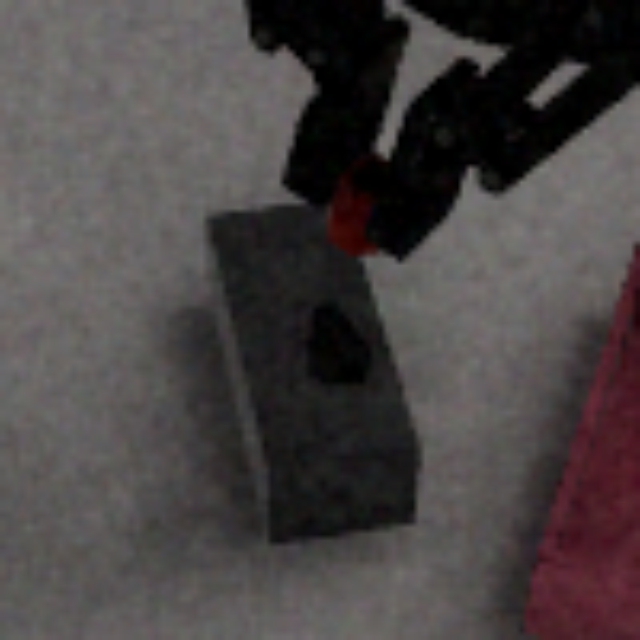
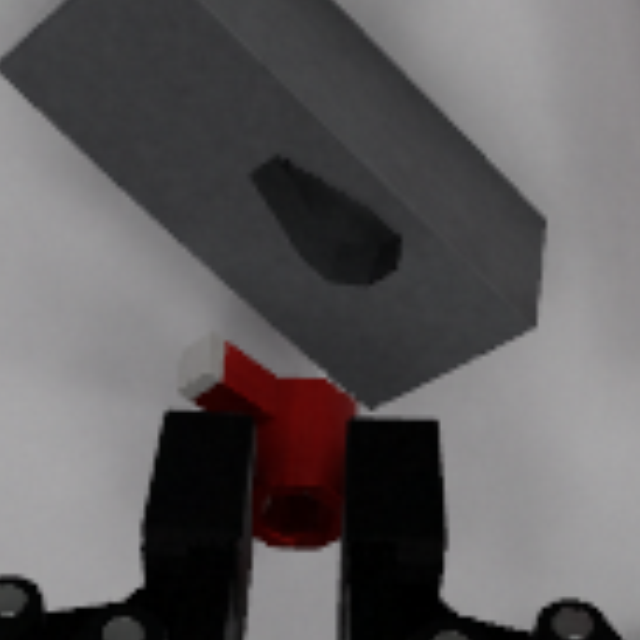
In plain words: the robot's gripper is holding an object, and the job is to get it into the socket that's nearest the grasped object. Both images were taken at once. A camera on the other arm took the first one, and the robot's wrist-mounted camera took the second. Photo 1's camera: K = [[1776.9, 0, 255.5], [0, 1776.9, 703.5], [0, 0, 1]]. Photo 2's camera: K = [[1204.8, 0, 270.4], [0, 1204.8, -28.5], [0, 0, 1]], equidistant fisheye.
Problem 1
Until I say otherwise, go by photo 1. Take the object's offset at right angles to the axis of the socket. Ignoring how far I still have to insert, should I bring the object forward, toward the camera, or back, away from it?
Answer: I should bring it forward.

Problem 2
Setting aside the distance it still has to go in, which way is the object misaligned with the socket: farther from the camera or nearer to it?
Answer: Farther

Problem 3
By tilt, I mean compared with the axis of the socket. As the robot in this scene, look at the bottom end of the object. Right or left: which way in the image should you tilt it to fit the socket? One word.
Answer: right

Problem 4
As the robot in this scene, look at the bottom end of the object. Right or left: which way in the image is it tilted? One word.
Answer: left

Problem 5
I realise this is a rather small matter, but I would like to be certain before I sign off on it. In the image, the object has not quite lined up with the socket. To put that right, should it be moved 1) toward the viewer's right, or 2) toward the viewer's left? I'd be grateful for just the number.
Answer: 2

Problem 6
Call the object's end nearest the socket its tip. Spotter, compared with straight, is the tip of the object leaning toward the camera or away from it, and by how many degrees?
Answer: Away from the camera, 6°

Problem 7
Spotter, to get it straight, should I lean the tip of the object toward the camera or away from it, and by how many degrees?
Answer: Toward the camera, 6°

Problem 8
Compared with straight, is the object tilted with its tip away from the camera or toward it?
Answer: It's tilted with its tip away from the camera.
